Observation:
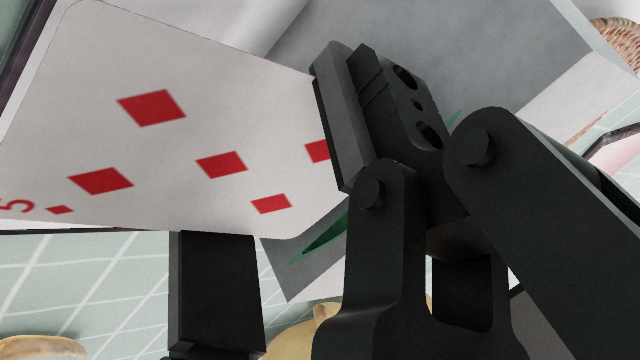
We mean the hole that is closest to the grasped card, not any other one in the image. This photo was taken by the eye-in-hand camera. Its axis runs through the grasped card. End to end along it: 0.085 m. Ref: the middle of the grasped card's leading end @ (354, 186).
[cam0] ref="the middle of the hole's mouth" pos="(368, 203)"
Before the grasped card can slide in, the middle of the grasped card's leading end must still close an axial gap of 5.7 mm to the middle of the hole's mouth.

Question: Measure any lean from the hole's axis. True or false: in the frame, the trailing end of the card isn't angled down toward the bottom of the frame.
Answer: True
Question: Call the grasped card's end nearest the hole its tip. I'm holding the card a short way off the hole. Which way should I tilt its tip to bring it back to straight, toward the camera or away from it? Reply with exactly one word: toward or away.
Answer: away
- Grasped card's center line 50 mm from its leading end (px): (192, 156)
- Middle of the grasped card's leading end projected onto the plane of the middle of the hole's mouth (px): (367, 186)
